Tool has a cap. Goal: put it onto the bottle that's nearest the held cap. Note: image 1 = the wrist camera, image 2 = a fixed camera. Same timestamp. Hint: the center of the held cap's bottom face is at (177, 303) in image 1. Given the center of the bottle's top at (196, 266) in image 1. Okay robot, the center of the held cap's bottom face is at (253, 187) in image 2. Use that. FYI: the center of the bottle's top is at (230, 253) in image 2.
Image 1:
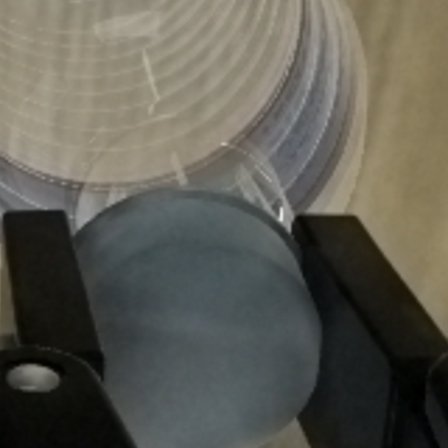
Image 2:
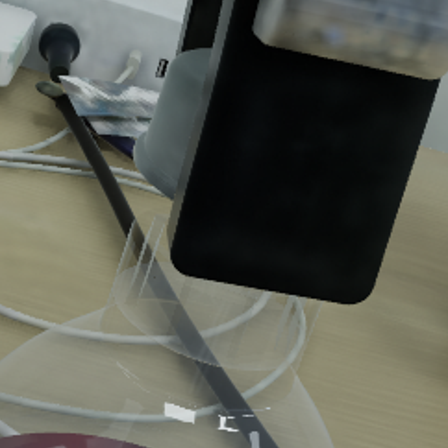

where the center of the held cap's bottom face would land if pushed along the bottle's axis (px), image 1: (164, 258)
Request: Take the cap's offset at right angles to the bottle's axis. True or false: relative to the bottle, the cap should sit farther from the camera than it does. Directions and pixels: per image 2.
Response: True
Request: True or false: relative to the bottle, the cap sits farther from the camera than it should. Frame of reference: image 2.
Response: False
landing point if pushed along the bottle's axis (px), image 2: (225, 265)
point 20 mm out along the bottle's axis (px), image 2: (282, 104)
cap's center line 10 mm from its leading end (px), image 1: (192, 351)
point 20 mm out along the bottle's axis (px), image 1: (226, 357)
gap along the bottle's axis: 10.5 mm
